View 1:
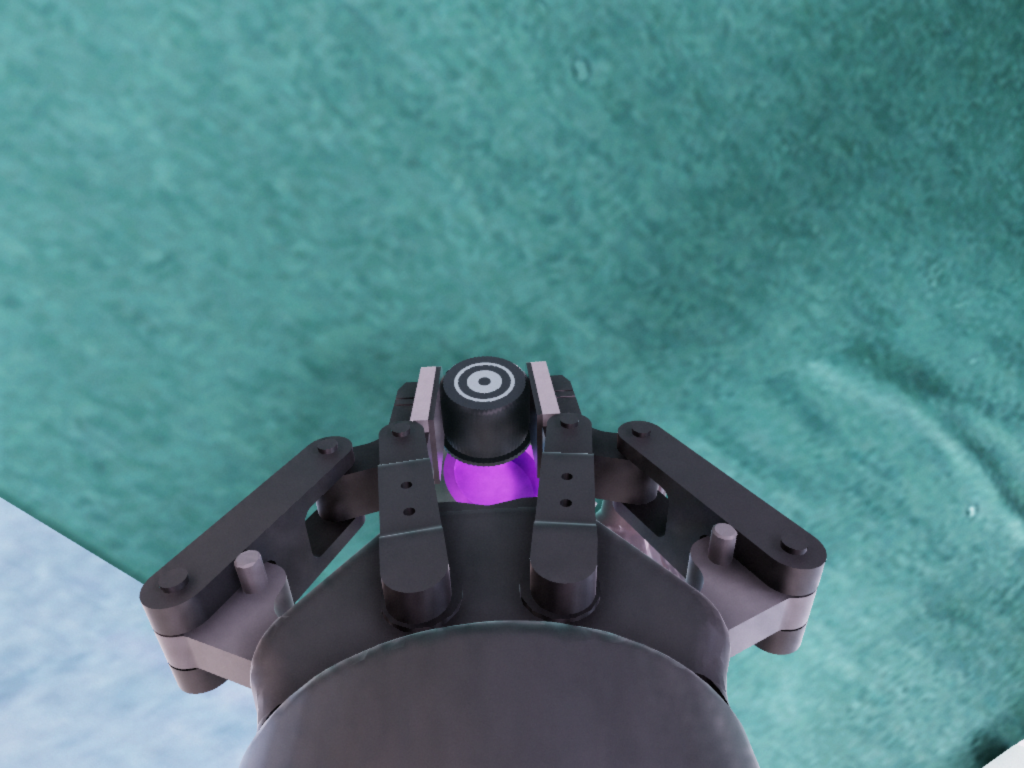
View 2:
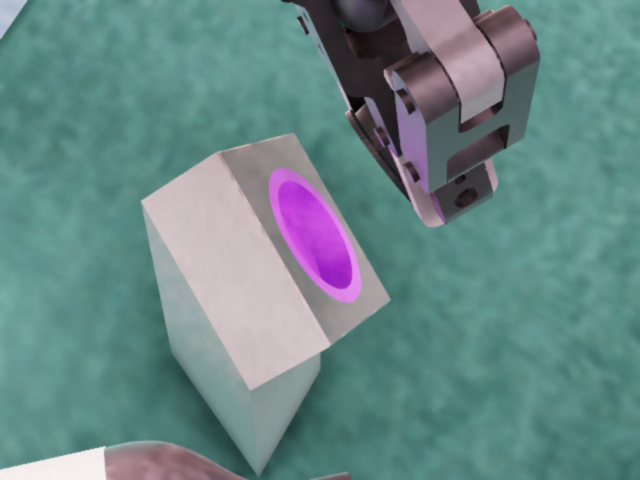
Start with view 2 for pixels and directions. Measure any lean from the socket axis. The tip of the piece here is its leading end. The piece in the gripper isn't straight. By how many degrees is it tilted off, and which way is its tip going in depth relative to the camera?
13.0°, tip toward the camera
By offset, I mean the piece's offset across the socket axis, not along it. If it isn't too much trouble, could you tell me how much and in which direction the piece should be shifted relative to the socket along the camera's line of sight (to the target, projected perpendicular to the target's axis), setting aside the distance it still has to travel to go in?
5 mm toward the camera
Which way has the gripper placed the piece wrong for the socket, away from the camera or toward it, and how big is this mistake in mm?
Away from the camera, 5 mm.
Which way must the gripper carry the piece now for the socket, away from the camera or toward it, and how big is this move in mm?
Toward the camera, 5 mm.
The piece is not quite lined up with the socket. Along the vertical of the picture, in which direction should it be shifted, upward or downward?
Downward
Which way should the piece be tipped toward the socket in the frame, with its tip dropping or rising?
rising
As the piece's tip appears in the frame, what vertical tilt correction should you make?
Tip tilted up
